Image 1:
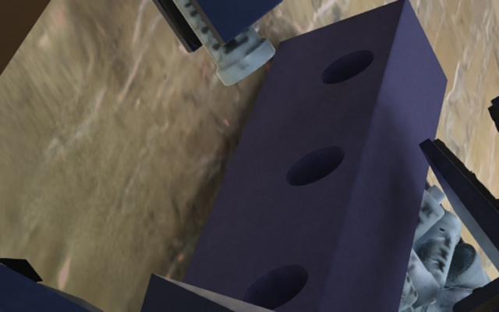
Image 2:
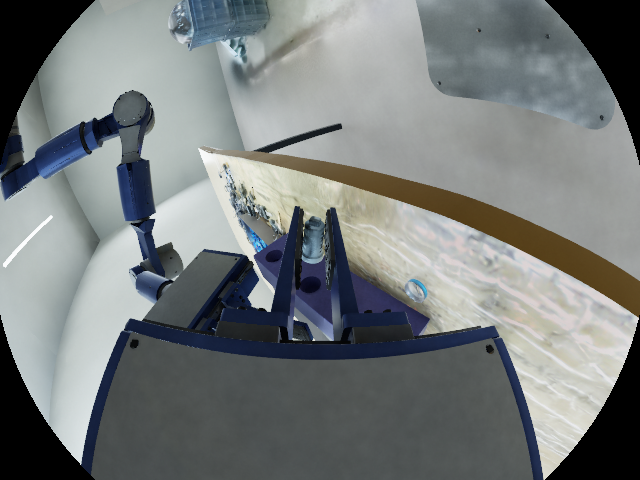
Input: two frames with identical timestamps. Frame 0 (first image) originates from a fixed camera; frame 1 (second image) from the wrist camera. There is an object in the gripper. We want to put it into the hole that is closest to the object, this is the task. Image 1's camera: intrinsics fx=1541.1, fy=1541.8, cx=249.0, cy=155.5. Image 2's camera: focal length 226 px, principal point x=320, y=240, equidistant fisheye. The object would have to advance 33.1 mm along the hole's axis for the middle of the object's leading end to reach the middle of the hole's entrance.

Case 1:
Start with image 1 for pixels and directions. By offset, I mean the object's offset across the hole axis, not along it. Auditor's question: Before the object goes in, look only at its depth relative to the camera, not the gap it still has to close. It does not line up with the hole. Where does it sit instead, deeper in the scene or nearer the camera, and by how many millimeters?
Deeper in the scene, 7.1 mm

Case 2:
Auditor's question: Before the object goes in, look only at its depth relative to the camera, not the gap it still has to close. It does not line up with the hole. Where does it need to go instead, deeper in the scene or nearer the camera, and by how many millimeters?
Nearer the camera, 7.1 mm

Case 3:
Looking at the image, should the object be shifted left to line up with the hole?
No

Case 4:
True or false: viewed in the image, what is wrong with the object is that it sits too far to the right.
False

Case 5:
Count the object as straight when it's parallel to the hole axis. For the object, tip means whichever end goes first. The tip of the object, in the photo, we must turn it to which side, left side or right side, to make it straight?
left

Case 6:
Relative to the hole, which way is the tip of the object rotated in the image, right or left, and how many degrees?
Right, 6 degrees

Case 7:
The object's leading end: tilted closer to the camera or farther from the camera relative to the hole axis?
closer

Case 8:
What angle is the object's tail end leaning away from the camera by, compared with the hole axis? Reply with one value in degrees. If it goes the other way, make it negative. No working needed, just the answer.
+13
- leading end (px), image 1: x=250, y=68
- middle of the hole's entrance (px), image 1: x=315, y=165
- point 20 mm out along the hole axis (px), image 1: x=284, y=109
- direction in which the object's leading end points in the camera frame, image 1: [0.56, 0.80, 0.18]
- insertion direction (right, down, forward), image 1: [0.45, 0.80, 0.41]
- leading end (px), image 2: x=311, y=255
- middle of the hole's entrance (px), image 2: x=310, y=284
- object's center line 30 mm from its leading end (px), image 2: x=314, y=223
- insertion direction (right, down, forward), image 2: [0.16, 0.77, 0.62]
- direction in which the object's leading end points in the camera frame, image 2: [-0.09, 0.78, 0.62]
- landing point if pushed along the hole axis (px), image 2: x=319, y=283
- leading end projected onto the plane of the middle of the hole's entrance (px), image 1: x=301, y=161

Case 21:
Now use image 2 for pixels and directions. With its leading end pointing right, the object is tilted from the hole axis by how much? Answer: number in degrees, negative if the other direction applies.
-14
